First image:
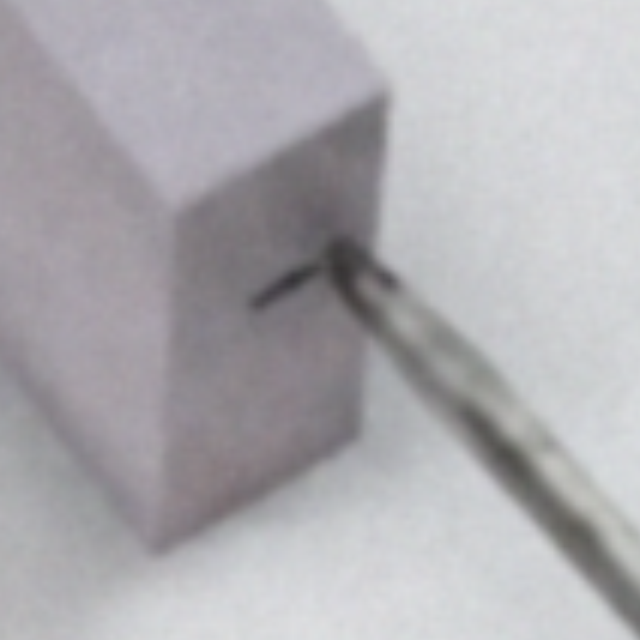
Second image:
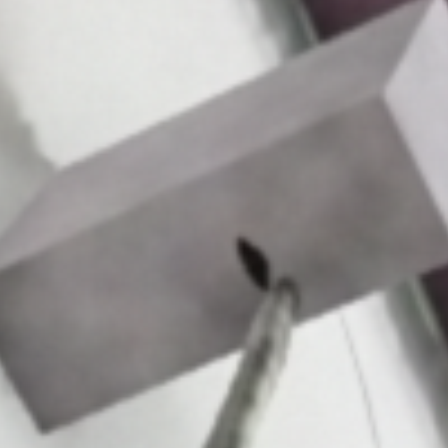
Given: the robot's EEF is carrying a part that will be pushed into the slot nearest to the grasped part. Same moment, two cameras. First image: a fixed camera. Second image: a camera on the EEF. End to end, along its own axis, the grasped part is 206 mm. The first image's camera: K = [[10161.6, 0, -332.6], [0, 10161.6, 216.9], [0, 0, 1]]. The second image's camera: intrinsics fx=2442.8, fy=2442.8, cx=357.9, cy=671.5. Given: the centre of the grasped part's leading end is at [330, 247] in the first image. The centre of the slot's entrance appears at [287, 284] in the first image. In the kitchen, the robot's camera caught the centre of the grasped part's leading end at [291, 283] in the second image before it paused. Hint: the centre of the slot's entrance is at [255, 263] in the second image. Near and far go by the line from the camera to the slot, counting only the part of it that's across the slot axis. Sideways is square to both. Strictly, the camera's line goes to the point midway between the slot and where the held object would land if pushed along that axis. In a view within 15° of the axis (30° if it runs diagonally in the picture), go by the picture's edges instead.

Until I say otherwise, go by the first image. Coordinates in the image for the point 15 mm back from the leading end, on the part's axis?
[469, 397]

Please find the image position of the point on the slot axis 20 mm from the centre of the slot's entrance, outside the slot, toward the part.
[455, 496]

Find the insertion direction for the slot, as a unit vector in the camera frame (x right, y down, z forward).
[-0.55, -0.72, 0.43]

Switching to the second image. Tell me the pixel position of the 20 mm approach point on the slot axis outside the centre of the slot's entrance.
[212, 337]

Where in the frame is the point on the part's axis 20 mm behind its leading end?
[259, 371]

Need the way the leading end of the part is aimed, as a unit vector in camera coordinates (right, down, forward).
[0.13, -0.54, 0.83]

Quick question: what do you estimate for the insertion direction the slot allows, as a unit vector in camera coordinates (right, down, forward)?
[0.16, -0.48, 0.86]

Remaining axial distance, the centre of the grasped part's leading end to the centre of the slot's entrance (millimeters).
0.4 mm

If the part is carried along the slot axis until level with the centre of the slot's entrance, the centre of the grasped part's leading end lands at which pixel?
[292, 281]

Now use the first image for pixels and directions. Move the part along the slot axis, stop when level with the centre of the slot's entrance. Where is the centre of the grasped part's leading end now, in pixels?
[327, 242]

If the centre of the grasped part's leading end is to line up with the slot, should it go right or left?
left

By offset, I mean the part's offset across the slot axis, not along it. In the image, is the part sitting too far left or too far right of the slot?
Right

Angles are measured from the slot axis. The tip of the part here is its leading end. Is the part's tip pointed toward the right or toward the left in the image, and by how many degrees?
Toward the left, 4°

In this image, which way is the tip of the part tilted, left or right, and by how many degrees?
Left, 4 degrees

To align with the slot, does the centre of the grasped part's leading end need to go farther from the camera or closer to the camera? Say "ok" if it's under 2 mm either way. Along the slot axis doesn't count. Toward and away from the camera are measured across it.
ok
